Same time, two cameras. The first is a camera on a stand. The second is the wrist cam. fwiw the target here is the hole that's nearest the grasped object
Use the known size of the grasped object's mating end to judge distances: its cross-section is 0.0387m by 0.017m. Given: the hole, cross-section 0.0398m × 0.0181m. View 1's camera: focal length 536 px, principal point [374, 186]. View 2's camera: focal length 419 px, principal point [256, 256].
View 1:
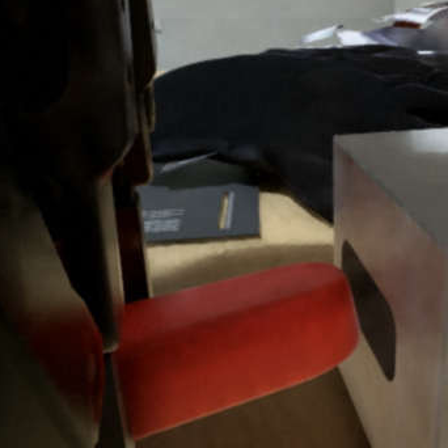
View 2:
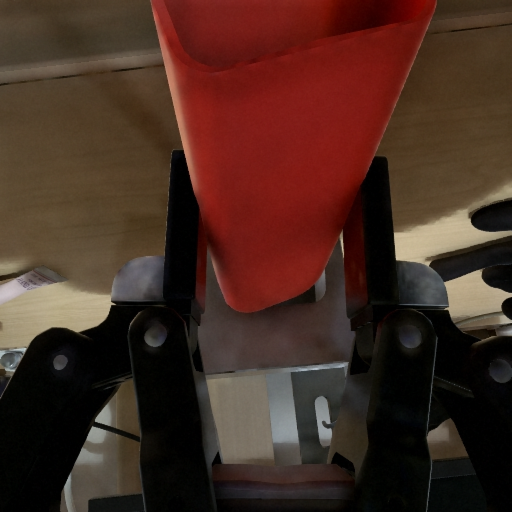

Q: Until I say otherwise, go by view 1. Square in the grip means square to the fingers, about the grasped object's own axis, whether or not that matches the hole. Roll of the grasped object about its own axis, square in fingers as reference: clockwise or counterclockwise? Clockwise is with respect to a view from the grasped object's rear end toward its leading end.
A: counterclockwise
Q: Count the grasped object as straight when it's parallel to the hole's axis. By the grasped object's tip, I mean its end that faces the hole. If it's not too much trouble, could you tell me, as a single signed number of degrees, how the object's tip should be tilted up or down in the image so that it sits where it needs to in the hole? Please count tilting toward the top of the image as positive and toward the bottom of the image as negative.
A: -7°
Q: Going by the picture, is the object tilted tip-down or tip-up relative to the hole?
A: tip-up
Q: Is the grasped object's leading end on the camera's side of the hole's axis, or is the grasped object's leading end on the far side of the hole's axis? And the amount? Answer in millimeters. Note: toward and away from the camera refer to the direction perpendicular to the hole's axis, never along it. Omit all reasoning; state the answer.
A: camera's side, 3.8 mm
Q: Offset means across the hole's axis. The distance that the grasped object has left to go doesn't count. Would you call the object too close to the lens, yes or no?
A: Yes
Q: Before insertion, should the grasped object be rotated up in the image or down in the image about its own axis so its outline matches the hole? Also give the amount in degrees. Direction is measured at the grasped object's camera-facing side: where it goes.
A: down, 17°
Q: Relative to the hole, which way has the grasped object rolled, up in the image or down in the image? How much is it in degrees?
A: up, 17°
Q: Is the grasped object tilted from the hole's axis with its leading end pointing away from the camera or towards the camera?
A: towards
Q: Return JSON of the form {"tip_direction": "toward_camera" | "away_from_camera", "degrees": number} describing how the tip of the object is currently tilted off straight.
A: {"tip_direction": "toward_camera", "degrees": 7}
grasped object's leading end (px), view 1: [351, 299]
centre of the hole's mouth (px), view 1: [364, 302]
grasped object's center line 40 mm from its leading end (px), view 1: [162, 353]
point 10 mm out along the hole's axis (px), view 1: [321, 309]
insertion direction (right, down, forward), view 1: [0.95, -0.09, 0.31]
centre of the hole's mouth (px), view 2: [274, 282]
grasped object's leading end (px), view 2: [269, 288]
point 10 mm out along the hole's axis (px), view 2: [275, 275]
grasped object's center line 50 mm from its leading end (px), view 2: [277, 214]
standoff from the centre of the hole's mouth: 4.0 mm
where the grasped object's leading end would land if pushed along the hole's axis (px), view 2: [269, 291]
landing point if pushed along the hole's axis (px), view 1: [368, 296]
